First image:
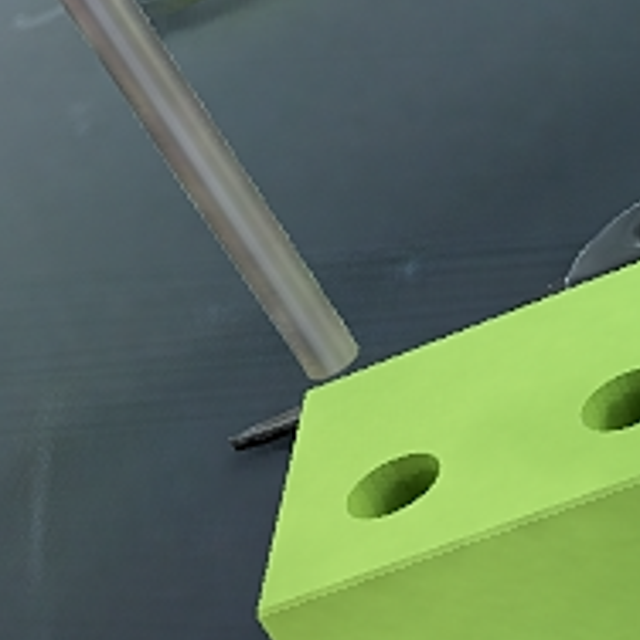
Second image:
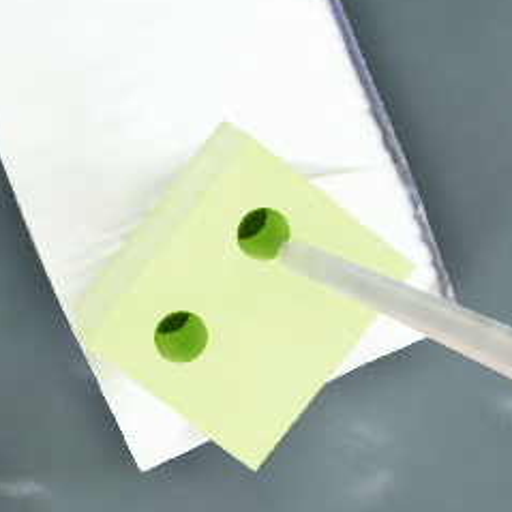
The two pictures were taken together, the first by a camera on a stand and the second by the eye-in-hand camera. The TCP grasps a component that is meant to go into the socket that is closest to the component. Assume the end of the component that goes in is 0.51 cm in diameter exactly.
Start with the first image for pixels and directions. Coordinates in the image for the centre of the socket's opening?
(393, 485)
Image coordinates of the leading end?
(334, 363)
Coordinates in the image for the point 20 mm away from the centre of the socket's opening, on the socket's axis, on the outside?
(286, 300)
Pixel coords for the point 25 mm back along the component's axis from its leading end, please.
(177, 120)
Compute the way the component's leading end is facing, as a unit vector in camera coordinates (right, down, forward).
[0.48, 0.76, 0.44]
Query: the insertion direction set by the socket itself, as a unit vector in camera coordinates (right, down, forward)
[0.43, 0.77, 0.47]
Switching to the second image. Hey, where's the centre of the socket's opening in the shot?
(263, 234)
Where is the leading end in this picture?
(292, 254)
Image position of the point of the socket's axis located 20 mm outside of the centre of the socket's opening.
(279, 248)
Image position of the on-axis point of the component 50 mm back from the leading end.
(355, 283)
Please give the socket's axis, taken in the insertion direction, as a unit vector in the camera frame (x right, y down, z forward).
[-0.28, -0.08, 0.96]
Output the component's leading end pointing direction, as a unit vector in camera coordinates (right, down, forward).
[-0.32, -0.04, 0.95]
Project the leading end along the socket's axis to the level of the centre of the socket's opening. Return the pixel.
(283, 246)
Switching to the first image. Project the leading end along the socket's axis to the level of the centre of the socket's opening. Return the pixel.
(391, 463)
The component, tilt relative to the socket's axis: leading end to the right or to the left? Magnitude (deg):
Right, 3°
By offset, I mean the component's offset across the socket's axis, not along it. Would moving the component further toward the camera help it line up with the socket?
Yes
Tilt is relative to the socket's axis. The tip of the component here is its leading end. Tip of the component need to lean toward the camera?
No
